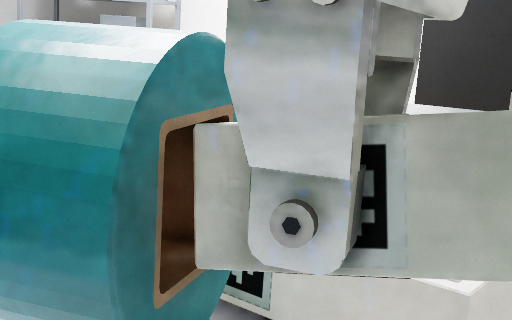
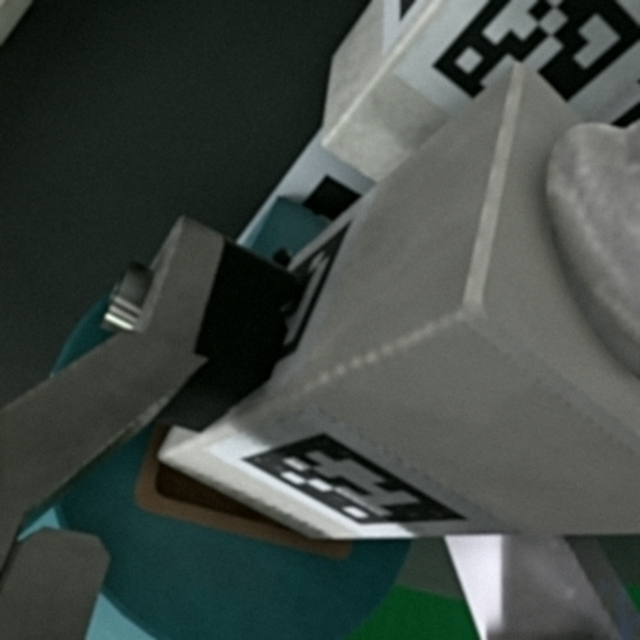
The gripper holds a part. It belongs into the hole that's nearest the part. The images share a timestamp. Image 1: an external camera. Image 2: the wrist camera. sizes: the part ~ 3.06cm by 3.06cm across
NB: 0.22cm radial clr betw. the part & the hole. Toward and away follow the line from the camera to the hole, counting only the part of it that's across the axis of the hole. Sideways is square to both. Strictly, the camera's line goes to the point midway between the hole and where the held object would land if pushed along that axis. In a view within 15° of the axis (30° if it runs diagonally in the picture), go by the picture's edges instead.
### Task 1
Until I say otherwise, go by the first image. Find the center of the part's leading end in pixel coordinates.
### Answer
[221, 193]
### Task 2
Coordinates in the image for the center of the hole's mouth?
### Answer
[197, 197]
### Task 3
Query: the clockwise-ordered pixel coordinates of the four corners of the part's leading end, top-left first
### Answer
[191, 123], [245, 131], [247, 251], [193, 269]
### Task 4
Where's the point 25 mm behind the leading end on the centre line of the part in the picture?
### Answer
[328, 193]
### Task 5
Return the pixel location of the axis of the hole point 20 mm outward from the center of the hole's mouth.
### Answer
[281, 211]
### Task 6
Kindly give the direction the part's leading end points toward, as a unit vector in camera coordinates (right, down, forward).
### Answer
[-0.93, 0.02, 0.35]
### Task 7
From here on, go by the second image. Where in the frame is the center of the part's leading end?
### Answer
[272, 418]
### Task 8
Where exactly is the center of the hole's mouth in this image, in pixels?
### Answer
[268, 424]
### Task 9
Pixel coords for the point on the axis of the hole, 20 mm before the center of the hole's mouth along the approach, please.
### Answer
[327, 382]
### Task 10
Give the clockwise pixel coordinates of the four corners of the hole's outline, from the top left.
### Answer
[202, 313], [350, 375], [340, 544], [150, 494]
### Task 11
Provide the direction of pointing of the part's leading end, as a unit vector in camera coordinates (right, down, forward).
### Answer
[-0.53, 0.34, 0.78]
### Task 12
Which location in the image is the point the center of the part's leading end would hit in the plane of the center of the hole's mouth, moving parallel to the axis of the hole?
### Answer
[259, 428]
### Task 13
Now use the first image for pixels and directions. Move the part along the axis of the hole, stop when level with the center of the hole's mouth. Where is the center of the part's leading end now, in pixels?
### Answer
[200, 190]
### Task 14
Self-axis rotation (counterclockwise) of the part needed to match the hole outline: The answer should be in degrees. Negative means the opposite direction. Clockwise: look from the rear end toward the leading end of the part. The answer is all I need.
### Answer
10
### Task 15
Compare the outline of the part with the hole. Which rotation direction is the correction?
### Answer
Counterclockwise
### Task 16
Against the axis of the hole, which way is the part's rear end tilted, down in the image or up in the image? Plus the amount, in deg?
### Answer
Up, 8 deg
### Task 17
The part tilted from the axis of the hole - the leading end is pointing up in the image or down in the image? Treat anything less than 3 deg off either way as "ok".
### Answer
Down
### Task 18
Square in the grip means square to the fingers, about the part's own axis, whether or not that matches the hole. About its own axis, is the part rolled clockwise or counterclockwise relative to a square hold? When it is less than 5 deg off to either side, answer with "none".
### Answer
Clockwise
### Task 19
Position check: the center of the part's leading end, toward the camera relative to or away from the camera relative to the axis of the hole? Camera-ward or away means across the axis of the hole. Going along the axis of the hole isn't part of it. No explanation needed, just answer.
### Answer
Away
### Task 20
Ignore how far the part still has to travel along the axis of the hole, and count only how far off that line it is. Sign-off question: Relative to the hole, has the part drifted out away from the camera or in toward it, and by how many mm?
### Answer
Out away from the camera, 1.2 mm
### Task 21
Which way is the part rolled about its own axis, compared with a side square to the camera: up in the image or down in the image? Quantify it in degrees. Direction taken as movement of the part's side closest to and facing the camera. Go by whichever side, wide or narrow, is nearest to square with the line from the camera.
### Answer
Down, 2 deg
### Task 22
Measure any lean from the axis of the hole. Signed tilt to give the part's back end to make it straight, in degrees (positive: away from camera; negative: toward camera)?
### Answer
+3°
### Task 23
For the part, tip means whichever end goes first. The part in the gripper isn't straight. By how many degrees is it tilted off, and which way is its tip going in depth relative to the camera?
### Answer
3°, tip away from the camera
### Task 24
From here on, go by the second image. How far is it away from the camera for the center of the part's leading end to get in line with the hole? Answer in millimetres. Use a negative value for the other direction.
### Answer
2.2
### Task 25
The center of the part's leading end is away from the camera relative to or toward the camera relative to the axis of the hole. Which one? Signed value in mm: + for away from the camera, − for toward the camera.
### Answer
-2.2
